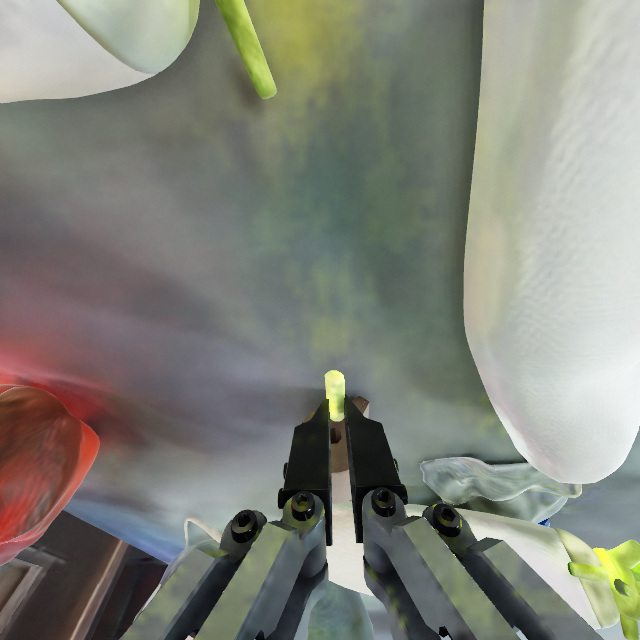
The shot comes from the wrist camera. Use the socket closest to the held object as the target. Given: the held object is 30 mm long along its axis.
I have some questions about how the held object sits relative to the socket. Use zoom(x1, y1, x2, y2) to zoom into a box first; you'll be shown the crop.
zoom(240, 340, 370, 470)
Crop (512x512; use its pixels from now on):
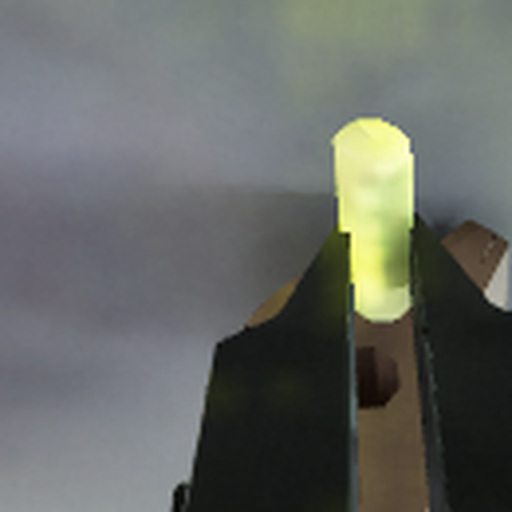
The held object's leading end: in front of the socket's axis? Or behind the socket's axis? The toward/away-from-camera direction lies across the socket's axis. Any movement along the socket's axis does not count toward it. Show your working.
Leading end at (381, 300), socket at (365, 377)
Gap along the axis ≈ 26.6 mm
Pushed straight in, it lands at (386, 413)
Its miss has a component of 36.4 px toward the viewer
Scale that way ≈ 6.58 px/mm
Offset = 36.4 / 6.58 = 5.5 mm
=> in front
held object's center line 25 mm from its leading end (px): (375, 165)
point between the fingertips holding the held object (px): (378, 223)
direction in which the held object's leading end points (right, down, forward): [0.07, 0.82, 0.57]
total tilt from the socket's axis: 1°
